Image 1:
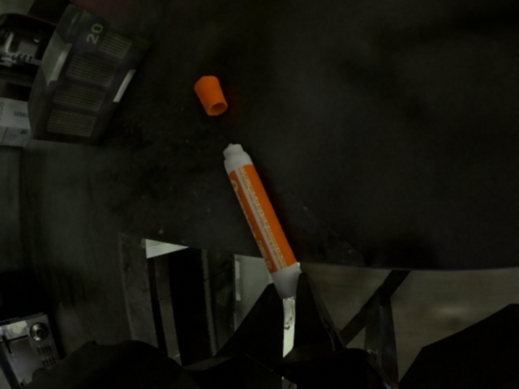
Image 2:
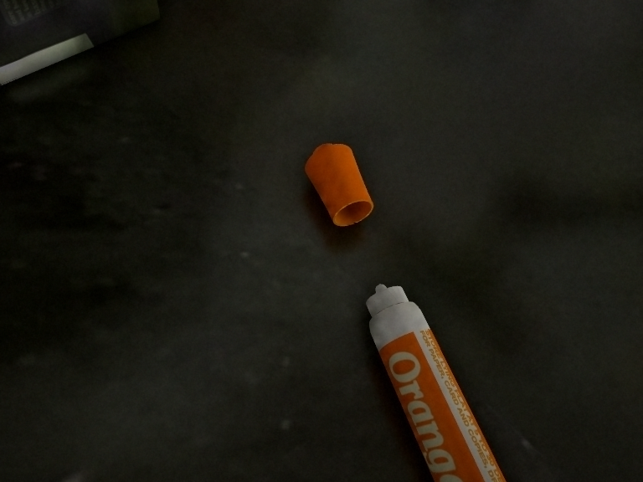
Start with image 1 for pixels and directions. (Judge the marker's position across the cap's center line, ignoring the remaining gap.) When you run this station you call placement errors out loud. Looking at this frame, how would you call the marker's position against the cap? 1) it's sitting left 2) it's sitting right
1
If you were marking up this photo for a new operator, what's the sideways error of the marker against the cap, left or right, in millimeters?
Left, 1.6 mm
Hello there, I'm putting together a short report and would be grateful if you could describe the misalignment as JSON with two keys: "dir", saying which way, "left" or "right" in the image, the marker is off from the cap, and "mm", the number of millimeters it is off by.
{"dir": "left", "mm": 1.6}
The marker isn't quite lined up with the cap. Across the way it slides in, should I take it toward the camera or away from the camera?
toward
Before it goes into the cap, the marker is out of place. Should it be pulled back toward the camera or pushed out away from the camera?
Pulled back
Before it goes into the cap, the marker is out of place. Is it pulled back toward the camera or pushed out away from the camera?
Pushed out
